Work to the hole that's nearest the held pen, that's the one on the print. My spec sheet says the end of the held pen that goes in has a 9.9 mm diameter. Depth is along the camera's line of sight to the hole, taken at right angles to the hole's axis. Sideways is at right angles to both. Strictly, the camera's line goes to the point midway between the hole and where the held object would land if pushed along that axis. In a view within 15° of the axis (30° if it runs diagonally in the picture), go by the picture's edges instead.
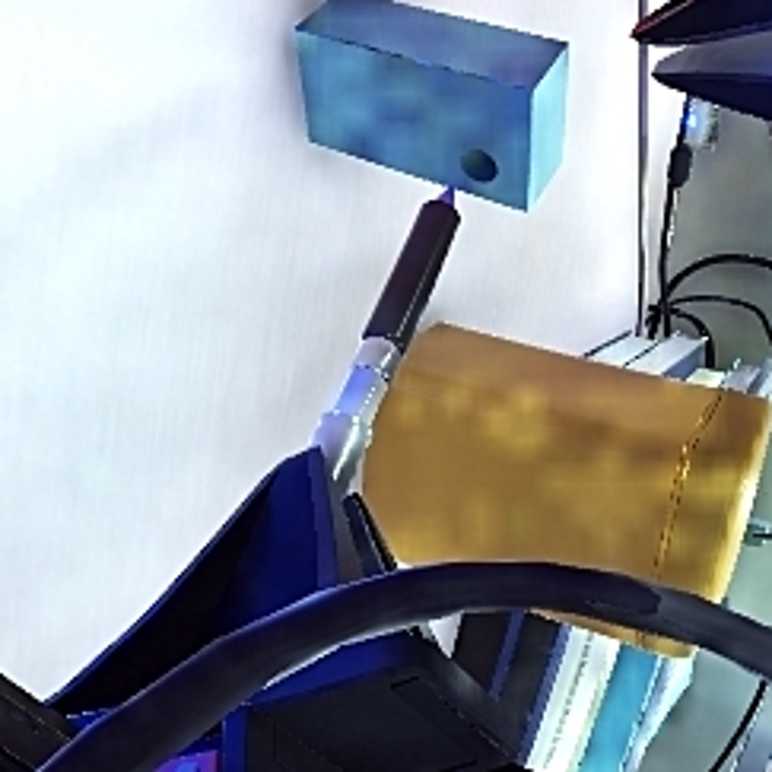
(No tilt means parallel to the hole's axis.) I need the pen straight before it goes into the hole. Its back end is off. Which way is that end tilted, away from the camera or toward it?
Toward the camera.
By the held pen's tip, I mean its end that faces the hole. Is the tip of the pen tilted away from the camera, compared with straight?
Yes
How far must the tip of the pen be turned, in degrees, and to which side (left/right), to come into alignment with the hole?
11 degrees, right
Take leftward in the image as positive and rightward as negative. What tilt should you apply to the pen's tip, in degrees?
-11°
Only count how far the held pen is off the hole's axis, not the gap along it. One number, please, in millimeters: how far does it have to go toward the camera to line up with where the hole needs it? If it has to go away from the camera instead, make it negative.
-4.2 mm
